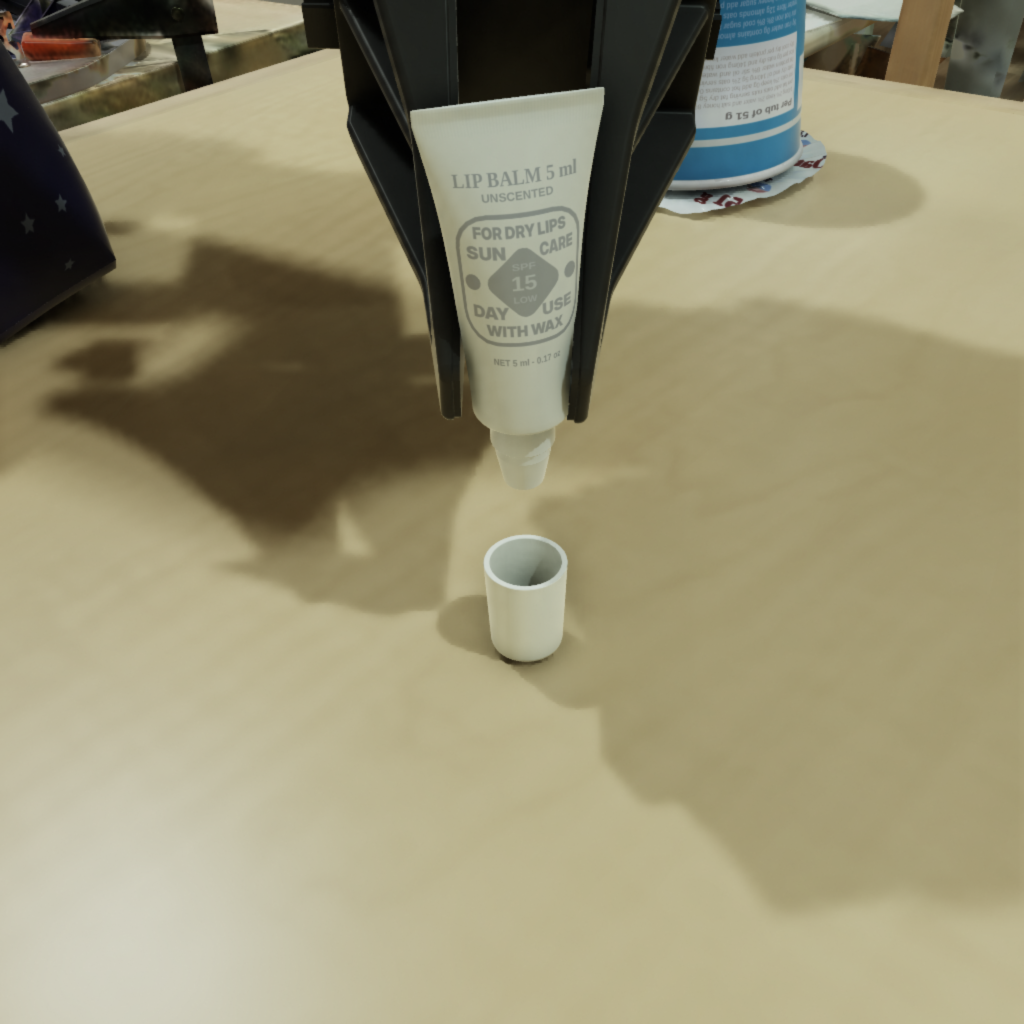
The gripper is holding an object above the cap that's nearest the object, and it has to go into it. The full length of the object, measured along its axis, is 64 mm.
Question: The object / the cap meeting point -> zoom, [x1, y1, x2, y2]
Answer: [320, 270, 730, 680]
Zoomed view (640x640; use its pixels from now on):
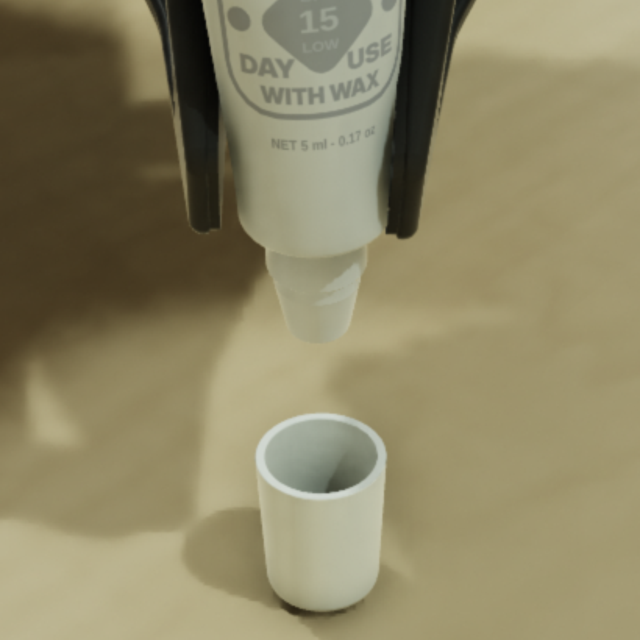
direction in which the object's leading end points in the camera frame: [0.04, 0.73, 0.69]
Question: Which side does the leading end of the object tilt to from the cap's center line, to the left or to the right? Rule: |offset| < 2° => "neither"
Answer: neither
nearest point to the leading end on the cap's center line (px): (317, 334)
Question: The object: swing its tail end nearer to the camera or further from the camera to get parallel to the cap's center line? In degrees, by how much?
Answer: 5° further
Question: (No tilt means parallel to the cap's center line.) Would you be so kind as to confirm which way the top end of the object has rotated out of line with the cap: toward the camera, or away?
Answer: Toward
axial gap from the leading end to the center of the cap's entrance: 17.2 mm
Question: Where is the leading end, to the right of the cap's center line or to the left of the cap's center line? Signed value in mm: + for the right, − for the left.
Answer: 0.2
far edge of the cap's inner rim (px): (319, 418)
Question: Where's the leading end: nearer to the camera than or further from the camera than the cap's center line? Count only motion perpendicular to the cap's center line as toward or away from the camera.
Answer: further
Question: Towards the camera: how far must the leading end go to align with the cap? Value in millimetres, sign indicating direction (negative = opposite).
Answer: 1.5
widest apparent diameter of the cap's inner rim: 112 px
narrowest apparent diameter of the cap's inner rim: 73 px
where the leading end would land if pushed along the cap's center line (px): (322, 446)
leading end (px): (318, 326)
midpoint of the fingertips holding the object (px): (312, 200)
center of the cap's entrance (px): (320, 455)
